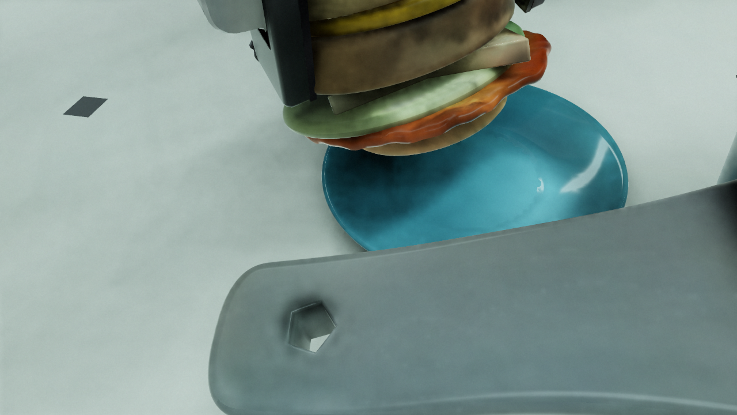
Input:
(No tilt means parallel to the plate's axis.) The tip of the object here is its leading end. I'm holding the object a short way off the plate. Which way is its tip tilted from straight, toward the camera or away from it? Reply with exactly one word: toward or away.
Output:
toward

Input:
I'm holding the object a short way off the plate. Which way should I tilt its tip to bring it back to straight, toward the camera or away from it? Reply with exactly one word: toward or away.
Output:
away

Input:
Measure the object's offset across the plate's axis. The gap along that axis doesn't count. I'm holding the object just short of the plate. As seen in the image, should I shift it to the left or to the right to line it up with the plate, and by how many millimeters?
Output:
To the right, 12.8 mm

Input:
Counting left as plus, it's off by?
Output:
12.8 mm

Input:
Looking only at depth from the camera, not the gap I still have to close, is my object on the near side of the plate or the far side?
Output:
It's on the far side.

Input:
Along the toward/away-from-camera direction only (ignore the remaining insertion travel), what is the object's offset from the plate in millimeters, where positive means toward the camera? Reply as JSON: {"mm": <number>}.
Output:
{"mm": -3.7}

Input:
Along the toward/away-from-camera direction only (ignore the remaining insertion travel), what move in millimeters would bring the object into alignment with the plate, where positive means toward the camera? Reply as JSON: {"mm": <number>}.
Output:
{"mm": 3.7}

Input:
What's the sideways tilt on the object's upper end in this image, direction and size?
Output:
Left, 13°

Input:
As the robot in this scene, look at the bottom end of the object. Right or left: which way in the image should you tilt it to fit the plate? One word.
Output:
left

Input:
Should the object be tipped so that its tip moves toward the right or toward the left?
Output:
Its tip should move toward the left.
